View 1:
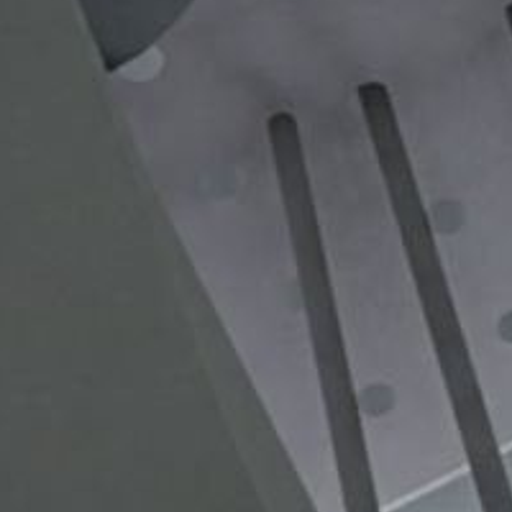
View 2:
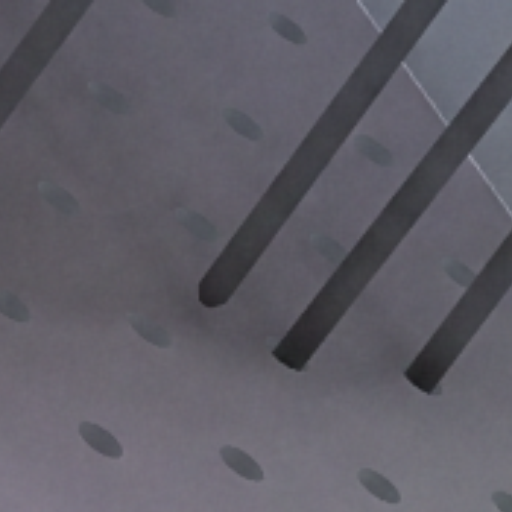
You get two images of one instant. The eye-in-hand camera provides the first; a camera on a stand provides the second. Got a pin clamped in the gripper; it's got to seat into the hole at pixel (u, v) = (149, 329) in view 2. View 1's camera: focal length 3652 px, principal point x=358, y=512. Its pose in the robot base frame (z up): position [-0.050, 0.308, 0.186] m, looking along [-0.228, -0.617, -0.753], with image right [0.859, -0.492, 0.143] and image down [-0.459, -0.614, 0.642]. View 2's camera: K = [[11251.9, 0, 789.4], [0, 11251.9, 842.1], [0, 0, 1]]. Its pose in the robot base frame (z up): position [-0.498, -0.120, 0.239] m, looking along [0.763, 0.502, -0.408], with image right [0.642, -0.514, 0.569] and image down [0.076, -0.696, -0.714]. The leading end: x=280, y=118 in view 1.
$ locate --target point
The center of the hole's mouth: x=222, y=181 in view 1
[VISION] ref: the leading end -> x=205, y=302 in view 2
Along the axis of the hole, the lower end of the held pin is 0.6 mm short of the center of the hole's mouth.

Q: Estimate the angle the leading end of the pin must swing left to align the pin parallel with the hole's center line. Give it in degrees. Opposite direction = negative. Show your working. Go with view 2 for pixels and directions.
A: Leading end at x=205, y=302
10 mm back along its center line: x=315, y=152
If it were straight, that would be at x=316, y=153
The difference has a component of 2.0 px left
At about 20.28 px/mm, that's 2.0 / 20.28 = 0.1 mm
Its rear end leans asin(0.1 / 10) = 1° that way, so its leading end points right
=> 1

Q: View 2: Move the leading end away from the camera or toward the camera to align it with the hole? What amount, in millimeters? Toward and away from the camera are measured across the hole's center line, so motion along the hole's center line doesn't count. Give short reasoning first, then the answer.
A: View 2: leading end at x=205, y=302, hole at x=149, y=329
View 1: leading end at x=280, y=118, hole at x=222, y=181
Let g be the gap along the axis, d the offset away from view 2's camera, and s the offset to the right in view 2
s ≈ 1.4 mm
In view 2 it looks 2.8 mm out along the axis: 0.91 g + 0.41 d = 2.8
In view 1 it looks -2.8 mm out along the axis: 0.58 g - 0.7 d + 0.41 s = -2.8
Solving: g = 0.7 mm, d = 5.4 mm
=> Toward, 5.4 mm

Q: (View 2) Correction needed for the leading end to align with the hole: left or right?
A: Left
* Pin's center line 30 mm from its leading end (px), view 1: x=349, y=447
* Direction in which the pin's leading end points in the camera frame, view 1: [-0.13, -0.64, 0.76]
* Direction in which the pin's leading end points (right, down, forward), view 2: [-0.56, 0.72, 0.41]
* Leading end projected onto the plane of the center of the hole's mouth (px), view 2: x=198, y=311
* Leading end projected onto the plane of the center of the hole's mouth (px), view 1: x=279, y=112
